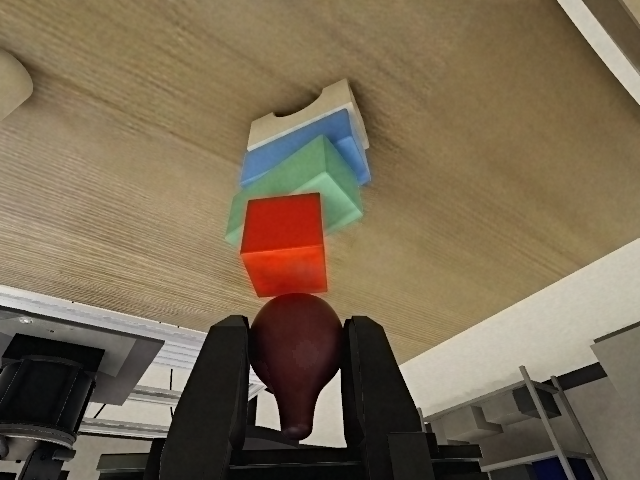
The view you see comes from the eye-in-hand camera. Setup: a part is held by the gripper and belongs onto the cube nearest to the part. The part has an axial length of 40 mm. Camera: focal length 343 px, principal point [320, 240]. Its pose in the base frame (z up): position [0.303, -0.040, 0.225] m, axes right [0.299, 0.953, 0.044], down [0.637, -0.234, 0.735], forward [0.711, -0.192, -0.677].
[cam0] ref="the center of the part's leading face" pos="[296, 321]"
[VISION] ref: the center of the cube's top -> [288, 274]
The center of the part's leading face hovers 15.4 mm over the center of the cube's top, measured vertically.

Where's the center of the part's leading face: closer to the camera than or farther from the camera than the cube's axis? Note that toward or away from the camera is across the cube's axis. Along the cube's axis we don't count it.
farther

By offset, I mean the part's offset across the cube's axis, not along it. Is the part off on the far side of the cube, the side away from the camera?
Yes

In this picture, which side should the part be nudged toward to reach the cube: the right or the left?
It should be nudged toward the left.

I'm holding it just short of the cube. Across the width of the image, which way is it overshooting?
To the right.

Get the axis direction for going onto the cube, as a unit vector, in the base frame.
[0.00, 0.00, -1.00]

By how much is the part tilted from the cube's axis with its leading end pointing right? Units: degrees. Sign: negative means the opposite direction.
0

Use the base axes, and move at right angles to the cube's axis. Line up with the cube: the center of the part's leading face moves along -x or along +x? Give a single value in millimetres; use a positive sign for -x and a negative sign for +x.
7.5

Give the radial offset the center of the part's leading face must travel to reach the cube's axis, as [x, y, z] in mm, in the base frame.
[-7.5, -0.8, 0.0]

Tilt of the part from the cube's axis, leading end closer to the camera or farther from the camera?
farther

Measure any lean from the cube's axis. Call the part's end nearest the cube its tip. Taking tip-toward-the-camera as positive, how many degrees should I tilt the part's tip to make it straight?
12 degrees
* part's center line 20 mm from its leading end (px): [296, 370]
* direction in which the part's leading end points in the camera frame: [-0.05, -0.58, 0.81]
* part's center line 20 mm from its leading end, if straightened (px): [296, 377]
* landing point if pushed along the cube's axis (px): [297, 285]
